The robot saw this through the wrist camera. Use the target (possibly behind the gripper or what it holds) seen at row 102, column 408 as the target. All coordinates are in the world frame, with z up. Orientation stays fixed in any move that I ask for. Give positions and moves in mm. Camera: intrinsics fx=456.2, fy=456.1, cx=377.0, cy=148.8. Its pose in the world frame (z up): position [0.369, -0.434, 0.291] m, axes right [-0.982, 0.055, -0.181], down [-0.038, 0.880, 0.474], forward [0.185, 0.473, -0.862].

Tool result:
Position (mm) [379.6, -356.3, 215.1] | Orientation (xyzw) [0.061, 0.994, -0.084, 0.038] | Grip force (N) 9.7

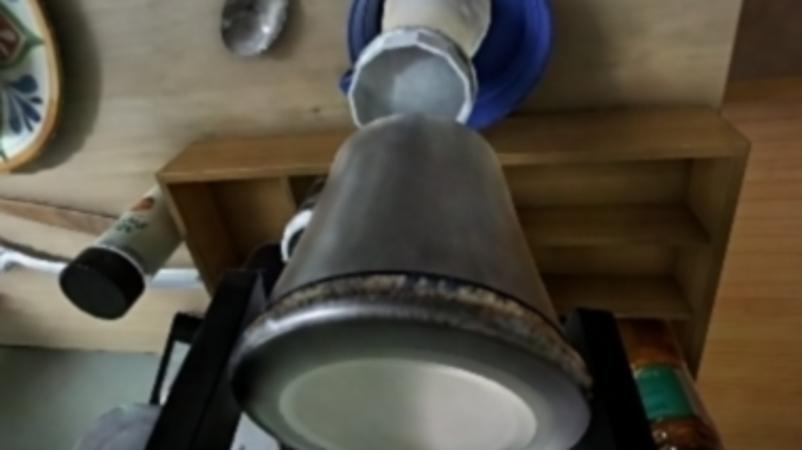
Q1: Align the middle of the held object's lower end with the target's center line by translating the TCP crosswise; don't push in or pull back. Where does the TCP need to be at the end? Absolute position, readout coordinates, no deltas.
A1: [386.4, -364.5, 215.1]
